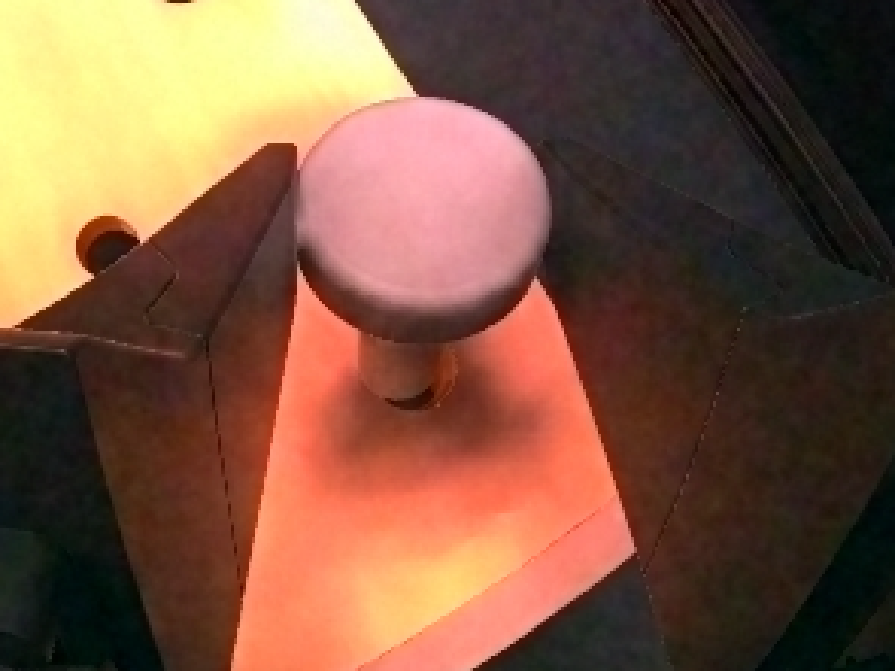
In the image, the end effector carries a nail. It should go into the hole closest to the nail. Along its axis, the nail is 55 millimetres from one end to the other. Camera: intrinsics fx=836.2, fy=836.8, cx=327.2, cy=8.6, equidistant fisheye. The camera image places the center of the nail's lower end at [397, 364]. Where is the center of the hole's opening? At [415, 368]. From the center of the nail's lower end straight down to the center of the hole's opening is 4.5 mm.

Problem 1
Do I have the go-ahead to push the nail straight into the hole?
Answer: Not yet. Tilt the nail's rear end 6° to the right and 18° toward the bottom of the picture, pivoting on its leading end. Move the nail 4.3 mm to the right and 0.5 mm toward the bottom of the picture. Then push it straight in.
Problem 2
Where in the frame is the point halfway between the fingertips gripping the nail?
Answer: [404, 178]
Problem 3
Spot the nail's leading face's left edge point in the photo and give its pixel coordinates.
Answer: [357, 366]
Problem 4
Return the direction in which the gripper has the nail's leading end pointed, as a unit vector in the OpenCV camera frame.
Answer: [0.00, 0.73, 0.68]
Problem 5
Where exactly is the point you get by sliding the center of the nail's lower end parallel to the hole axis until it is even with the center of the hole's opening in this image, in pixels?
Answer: [392, 366]
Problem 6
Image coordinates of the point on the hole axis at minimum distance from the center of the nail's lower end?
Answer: [420, 366]
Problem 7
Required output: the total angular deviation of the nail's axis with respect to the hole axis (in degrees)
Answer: 20°
